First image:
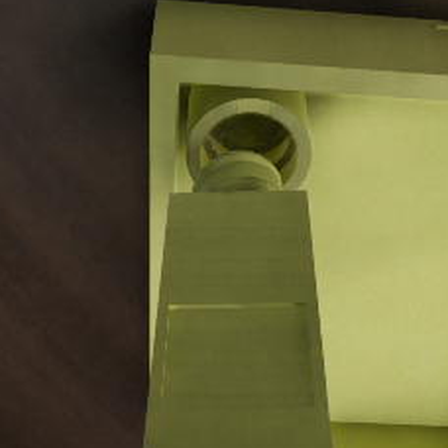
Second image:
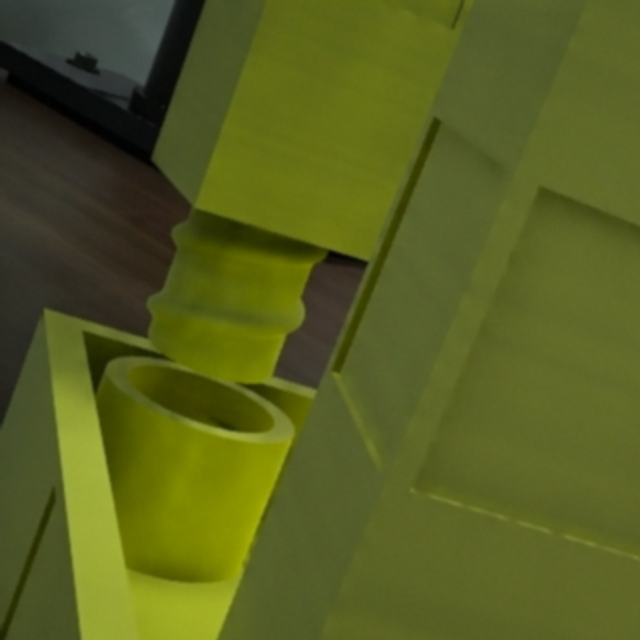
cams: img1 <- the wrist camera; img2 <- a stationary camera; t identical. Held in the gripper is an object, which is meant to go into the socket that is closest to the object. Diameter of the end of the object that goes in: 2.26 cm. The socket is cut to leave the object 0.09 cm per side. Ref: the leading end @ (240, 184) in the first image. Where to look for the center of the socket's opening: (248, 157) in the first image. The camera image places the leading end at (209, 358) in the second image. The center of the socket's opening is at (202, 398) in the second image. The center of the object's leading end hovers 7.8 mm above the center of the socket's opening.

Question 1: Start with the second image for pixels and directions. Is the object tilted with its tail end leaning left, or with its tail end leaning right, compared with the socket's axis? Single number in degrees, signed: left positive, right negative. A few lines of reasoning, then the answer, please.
Leading end at (209, 358)
50 mm back along its center line: (317, 60)
If it were straight, that would be at (322, 62)
The difference has a component of 5.6 px left
At about 6.72 px/mm, that's 5.6 / 6.72 = 0.8 mm
Its tail end leans asin(0.8 / 50) = 1° that way, so its leading end points right
Answer: 1

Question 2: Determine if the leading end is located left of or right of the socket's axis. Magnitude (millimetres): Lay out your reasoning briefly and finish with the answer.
Leading end at (209, 358), socket at (202, 398)
Gap along the axis ≈ 7.8 mm
Pushed straight in, it lands at (192, 401)
Its miss has a component of 8.0 px left
Scale that way ≈ 6.31 px/mm
Offset = 8.0 / 6.31 = 1.3 mm
Answer: left, 1.3 mm

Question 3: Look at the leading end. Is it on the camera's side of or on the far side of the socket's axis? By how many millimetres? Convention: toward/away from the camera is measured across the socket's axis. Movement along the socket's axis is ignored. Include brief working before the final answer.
The second image: leading end at (209, 358), socket at (202, 398)
The first image: leading end at (240, 184), socket at (248, 157)
Let g be the gap along the axis, d the offset away from the second image's camera, and s the offset to the right in the second image
s ≈ -1.3 mm
In the second image it looks 6.5 mm out along the axis: 0.96 g + 0.29 d = 6.5
In the first image it looks 6.4 mm out along the axis: 0.53 g - 0.79 d + 0.3 s = 6.4
Solving: g = 7.8 mm, d = -3.4 mm
Answer: camera's side, 3.4 mm
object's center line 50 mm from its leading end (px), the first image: (240, 319)
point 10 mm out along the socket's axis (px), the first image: (249, 180)
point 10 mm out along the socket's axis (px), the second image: (223, 343)
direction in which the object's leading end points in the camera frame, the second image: [-0.38, 0.90, 0.21]
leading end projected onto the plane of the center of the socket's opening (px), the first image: (239, 167)

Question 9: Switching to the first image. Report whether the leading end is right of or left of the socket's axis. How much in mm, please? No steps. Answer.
left, 2.4 mm
